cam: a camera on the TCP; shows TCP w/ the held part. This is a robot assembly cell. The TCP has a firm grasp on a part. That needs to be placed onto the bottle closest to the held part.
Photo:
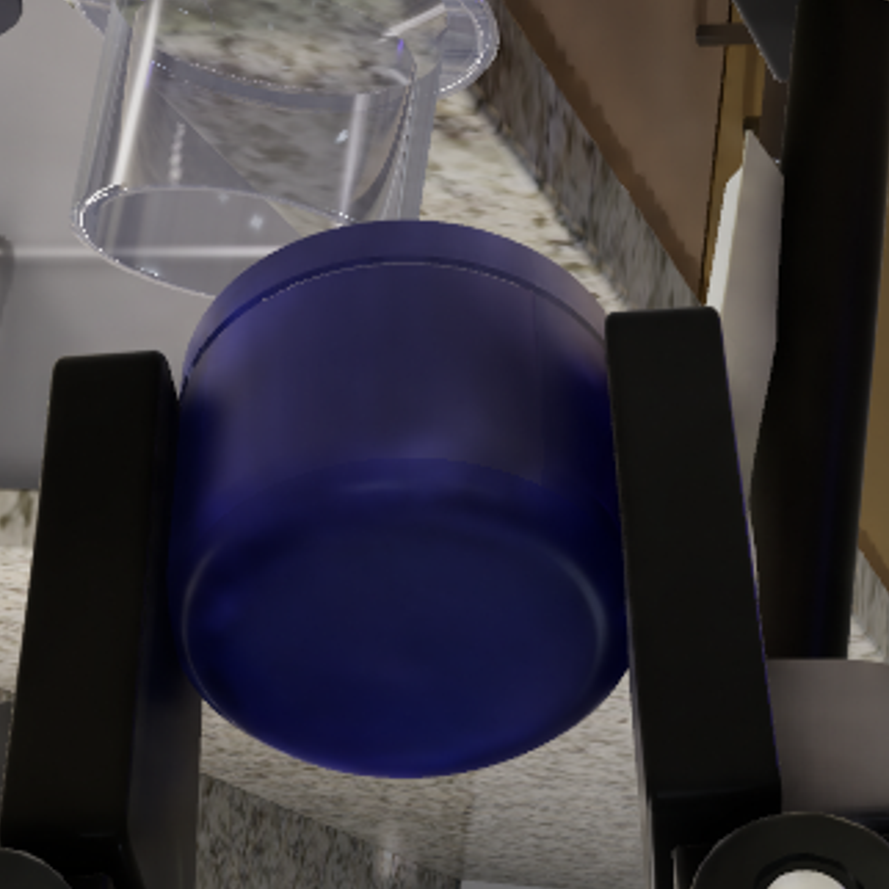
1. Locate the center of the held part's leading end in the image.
(405, 392)
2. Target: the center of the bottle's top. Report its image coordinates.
(240, 248)
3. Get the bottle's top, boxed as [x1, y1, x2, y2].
[69, 179, 411, 310]
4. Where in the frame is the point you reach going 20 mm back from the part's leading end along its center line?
(406, 607)
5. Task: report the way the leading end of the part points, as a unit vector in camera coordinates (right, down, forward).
[-0.02, -0.66, 0.75]
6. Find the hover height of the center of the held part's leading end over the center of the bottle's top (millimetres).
11.1 mm
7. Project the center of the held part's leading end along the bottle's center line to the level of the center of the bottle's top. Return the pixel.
(427, 242)
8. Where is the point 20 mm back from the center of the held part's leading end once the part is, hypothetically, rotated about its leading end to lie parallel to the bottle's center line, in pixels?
(363, 678)
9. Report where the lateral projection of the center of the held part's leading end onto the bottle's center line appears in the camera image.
(215, 392)
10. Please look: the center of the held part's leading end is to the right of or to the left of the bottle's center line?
right
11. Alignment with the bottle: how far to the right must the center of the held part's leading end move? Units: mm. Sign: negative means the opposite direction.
-13.2
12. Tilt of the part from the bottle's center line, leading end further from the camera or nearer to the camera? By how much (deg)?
further, 31.3 degrees
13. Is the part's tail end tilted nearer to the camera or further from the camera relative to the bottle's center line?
nearer
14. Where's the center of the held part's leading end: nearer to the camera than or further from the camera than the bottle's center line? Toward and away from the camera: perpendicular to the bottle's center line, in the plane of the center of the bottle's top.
nearer
